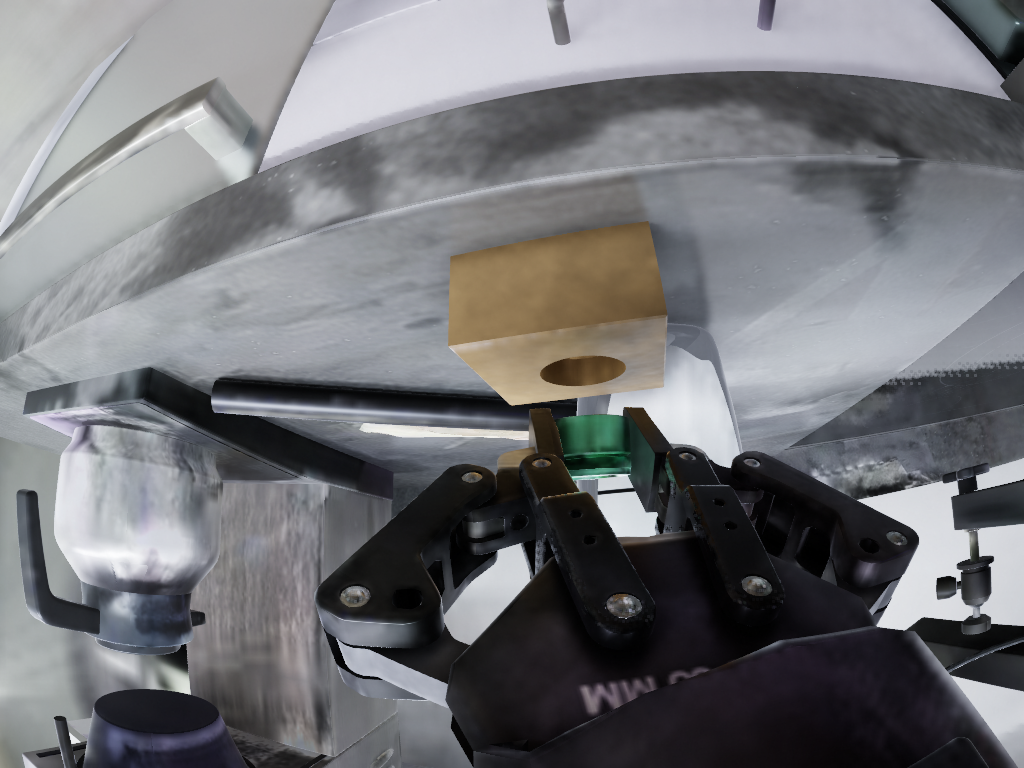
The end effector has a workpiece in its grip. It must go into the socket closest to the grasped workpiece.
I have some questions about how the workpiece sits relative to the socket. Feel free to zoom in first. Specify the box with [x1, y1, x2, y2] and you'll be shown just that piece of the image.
[460, 270, 690, 500]
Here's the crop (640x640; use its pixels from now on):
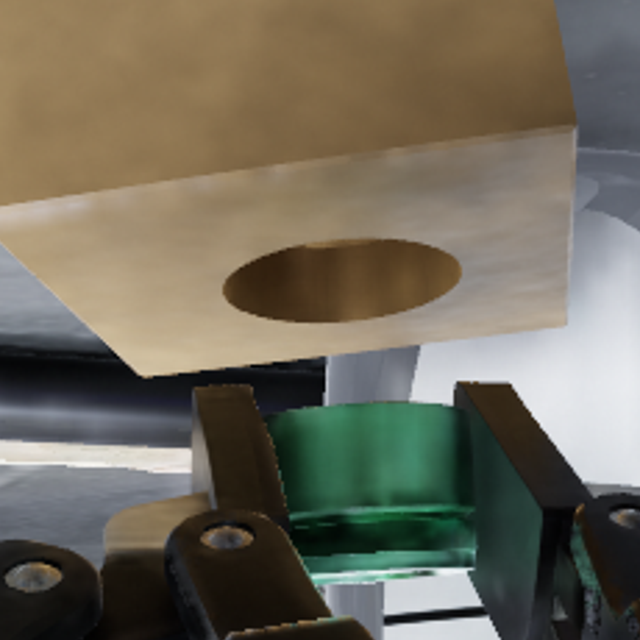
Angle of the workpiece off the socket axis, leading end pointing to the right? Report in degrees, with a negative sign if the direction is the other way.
+1
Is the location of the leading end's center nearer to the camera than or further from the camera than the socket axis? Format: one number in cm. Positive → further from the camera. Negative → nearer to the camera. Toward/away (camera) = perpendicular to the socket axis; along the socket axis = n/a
-0.51
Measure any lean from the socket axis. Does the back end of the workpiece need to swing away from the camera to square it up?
No
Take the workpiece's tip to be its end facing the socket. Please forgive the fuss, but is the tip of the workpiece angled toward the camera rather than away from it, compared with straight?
Yes
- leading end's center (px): (353, 422)
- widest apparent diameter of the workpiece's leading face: 236 px
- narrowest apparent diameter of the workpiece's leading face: 40 px
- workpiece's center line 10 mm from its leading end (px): (358, 500)
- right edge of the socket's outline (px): (462, 273)
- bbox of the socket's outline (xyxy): [223, 238, 462, 323]
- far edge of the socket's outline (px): (346, 321)
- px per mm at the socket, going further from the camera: 2.5
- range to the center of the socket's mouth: 18.3 cm
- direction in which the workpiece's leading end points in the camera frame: [-0.03, -0.97, 0.25]
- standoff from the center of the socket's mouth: 2.08 cm
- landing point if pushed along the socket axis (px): (340, 271)
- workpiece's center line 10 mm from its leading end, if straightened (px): (359, 499)
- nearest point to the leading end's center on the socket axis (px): (355, 431)
